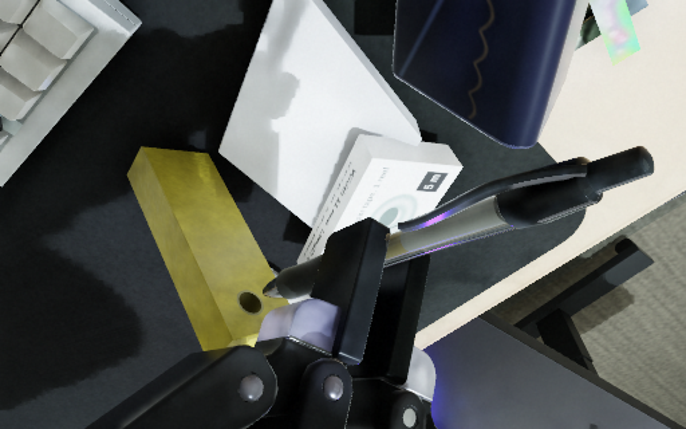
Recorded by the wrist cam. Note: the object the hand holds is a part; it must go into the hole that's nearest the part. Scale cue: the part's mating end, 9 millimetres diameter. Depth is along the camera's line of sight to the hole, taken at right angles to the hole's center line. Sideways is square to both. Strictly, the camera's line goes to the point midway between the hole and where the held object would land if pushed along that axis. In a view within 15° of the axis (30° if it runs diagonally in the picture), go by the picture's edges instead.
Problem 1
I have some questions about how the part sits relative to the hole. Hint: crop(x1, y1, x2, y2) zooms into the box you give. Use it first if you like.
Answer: crop(210, 210, 350, 350)
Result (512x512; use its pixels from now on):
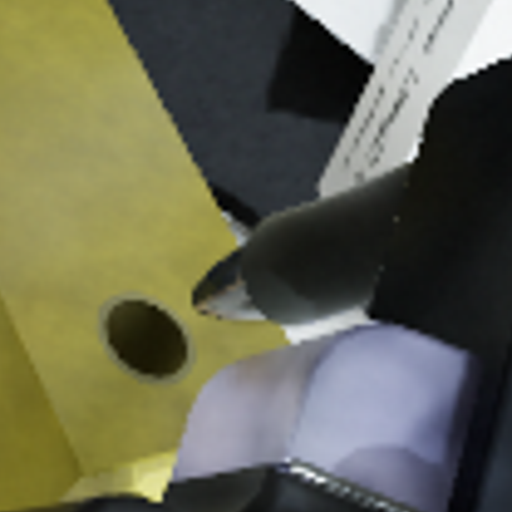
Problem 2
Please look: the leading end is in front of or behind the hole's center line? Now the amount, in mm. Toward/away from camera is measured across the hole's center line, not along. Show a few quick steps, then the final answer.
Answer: Leading end at (206, 298), hole at (146, 338)
Gap along the axis ≈ 6.6 mm
Pushed straight in, it lands at (175, 333)
Its miss has a component of 22.4 px away from the viewer
Scale that way ≈ 6.69 px/mm
Offset = 22.4 / 6.69 = 3.3 mm
Final answer: Behind, 3.3 mm
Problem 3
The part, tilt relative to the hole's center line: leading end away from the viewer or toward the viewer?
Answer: Away
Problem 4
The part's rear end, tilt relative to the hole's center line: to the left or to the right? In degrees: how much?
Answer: Right, 14°
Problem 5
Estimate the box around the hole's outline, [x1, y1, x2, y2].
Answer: [105, 299, 187, 377]
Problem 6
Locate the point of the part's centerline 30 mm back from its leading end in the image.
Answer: (355, 247)
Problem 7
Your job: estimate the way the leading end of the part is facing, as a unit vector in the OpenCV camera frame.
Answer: [-0.58, 0.28, 0.77]
